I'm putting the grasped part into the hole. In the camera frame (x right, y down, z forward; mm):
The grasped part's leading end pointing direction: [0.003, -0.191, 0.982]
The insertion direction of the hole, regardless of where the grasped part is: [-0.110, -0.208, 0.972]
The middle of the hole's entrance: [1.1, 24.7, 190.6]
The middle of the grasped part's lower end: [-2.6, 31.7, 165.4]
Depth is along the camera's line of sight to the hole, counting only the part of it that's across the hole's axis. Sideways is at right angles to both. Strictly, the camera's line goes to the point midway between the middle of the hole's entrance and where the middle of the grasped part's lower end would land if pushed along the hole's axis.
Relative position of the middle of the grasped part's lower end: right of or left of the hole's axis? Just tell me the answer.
Left
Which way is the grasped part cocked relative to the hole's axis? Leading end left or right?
Right
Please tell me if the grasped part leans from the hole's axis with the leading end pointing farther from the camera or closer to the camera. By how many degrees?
3° farther
